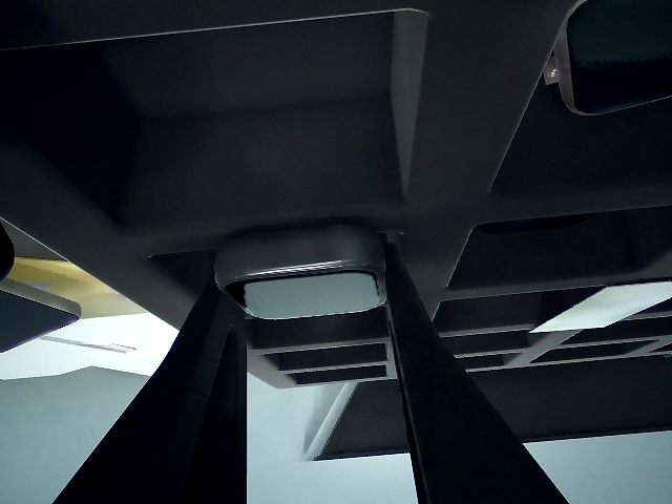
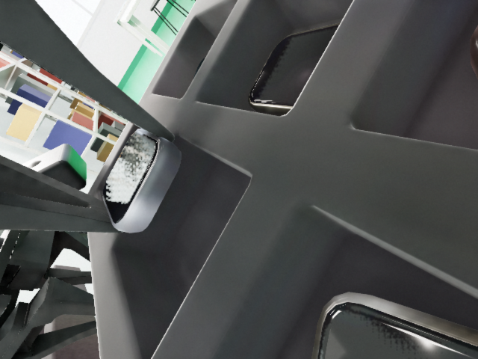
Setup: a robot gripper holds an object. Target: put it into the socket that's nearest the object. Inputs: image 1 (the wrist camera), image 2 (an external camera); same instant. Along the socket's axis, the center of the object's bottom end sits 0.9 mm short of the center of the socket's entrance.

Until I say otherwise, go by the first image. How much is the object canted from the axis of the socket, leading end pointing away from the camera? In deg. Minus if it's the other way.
-1
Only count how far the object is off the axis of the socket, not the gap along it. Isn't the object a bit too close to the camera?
Yes
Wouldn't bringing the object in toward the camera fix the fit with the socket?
No
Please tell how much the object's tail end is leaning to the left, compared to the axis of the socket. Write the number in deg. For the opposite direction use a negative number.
0
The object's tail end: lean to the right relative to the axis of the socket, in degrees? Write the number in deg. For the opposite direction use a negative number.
0
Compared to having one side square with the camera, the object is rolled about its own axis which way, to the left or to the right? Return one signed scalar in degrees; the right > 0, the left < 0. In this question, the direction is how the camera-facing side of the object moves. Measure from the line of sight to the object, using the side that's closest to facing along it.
-7
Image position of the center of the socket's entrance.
(290,279)
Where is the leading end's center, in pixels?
(306,253)
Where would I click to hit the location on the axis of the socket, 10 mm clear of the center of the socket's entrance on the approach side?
(292,314)
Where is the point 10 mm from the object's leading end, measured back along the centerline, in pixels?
(309,293)
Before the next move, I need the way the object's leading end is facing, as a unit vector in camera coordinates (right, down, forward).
[-0.07, -0.95, 0.31]
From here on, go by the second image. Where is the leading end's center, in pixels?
(152,181)
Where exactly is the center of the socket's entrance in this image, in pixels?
(162,222)
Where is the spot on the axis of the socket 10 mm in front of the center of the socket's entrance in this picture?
(135,214)
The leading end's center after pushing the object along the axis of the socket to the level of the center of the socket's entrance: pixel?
(154,181)
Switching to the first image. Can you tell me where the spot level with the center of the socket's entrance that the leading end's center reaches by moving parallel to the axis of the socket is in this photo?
(306,249)
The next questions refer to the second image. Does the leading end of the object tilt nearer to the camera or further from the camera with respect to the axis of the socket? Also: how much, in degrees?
0 deg
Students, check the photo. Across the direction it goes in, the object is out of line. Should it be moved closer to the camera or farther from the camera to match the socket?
Closer
